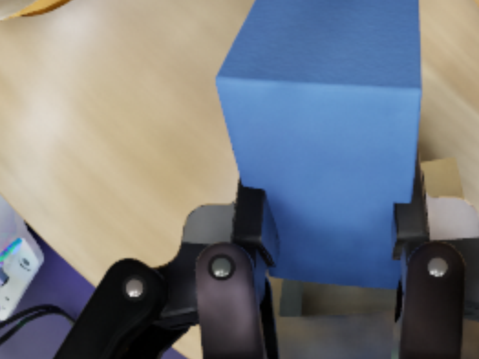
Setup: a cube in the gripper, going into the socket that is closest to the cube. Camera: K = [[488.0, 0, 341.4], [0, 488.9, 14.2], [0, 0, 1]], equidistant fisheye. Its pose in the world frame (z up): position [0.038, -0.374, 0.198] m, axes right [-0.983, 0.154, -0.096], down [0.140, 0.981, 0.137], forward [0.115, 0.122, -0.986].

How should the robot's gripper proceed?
Tilt the cube's rear end 8° to the left and 6° away from the viewer, pivoting on its leading end. Turn it 6° anticlockwise, as seen from its rear end. Move the cube 2.2 mm away from the viewer. Then guide it straight in.

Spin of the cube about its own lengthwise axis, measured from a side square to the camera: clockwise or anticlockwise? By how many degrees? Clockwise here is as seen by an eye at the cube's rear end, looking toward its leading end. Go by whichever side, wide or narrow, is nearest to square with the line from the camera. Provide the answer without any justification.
clockwise, 10°

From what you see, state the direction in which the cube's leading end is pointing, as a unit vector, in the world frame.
[0.14, 0.90, -0.40]

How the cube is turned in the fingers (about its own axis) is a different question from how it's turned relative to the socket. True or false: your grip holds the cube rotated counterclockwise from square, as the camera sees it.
False

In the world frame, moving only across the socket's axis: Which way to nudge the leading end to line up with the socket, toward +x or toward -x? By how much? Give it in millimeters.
+x, 2.1 mm

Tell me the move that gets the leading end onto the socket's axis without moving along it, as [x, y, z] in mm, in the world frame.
[2.1, -0.5, -1.5]

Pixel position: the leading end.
[341, 231]

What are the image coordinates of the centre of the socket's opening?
[345, 257]

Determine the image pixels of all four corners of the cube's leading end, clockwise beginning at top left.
[293, 178], [404, 186], [398, 290], [268, 278]

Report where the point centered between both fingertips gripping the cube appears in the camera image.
[332, 116]

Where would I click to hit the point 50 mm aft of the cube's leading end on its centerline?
[333, 114]

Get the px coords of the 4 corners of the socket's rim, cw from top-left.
[290, 213], [405, 200], [414, 307], [277, 317]

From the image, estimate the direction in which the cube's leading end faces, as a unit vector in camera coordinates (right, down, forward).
[0.04, 0.85, 0.52]

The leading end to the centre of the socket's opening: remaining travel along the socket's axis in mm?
17.5 mm

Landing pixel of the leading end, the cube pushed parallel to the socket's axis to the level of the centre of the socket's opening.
[351, 260]
